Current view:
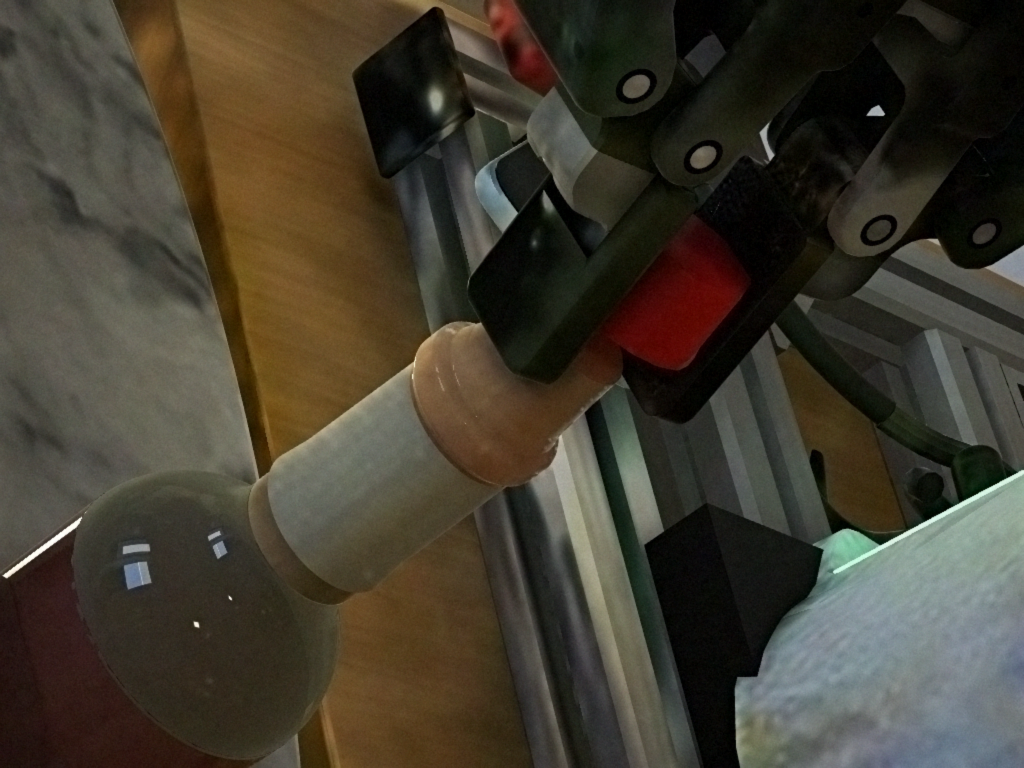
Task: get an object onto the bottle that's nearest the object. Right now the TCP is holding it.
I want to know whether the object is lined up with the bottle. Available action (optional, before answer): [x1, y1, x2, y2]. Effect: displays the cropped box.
[500, 170, 750, 420]
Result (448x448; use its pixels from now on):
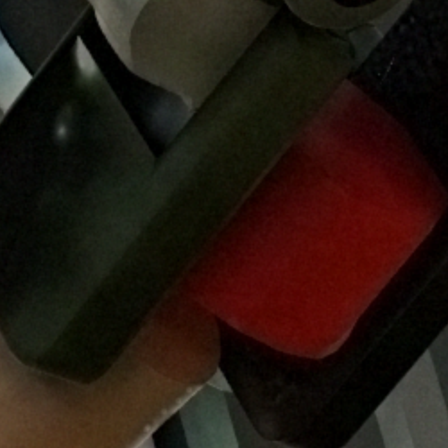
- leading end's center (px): (223, 258)
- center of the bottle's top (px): (148, 292)
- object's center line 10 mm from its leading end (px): (296, 168)
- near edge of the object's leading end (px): (177, 286)
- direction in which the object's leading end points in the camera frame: [-0.58, 0.72, 0.38]
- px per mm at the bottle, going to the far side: 5.7
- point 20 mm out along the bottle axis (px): (325, 162)
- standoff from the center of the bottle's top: 6 mm
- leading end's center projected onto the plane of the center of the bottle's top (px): (168, 297)
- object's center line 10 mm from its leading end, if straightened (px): (311, 193)
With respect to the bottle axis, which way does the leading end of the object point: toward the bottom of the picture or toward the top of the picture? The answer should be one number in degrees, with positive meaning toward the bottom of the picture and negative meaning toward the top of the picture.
14
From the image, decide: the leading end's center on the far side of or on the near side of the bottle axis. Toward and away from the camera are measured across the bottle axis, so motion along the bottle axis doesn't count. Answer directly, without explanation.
far side
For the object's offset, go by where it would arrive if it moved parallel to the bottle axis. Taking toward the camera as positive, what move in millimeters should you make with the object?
2 mm
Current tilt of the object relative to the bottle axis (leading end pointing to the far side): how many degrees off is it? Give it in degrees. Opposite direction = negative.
-7
